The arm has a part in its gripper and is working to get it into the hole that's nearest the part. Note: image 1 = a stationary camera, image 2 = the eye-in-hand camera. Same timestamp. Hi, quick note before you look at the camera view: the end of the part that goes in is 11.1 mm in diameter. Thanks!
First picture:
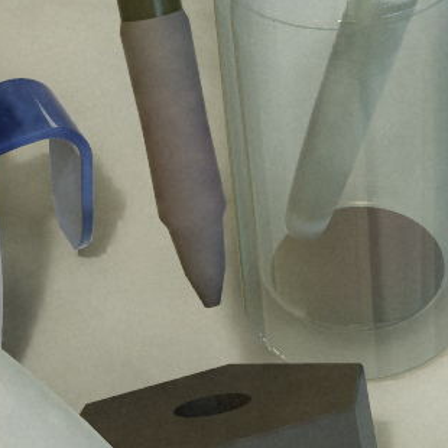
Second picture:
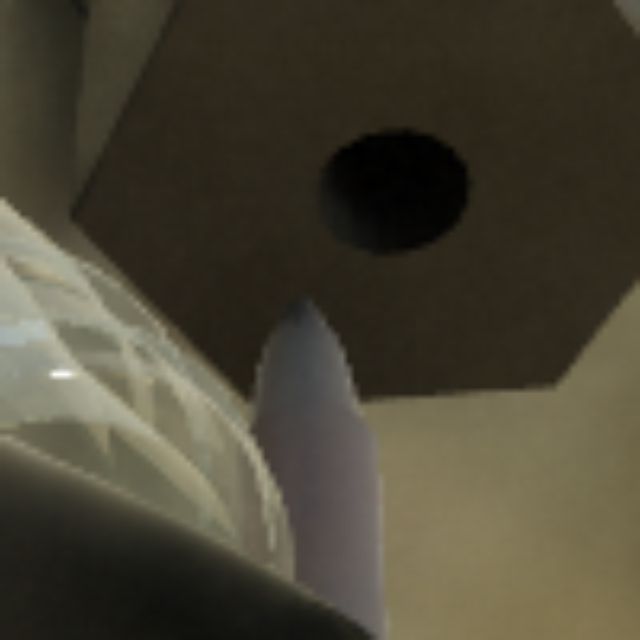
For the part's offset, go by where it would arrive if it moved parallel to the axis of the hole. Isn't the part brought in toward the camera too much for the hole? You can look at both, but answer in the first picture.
No

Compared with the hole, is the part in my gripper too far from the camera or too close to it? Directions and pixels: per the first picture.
It's too far from the camera.

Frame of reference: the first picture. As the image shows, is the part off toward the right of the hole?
Yes

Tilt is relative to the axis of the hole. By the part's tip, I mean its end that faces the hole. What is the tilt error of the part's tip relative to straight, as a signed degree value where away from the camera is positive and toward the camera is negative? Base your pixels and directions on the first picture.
+3°

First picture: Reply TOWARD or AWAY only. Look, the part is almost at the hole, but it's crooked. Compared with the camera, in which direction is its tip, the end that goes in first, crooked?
AWAY

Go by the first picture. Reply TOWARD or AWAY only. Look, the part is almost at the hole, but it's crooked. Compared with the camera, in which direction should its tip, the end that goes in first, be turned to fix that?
TOWARD
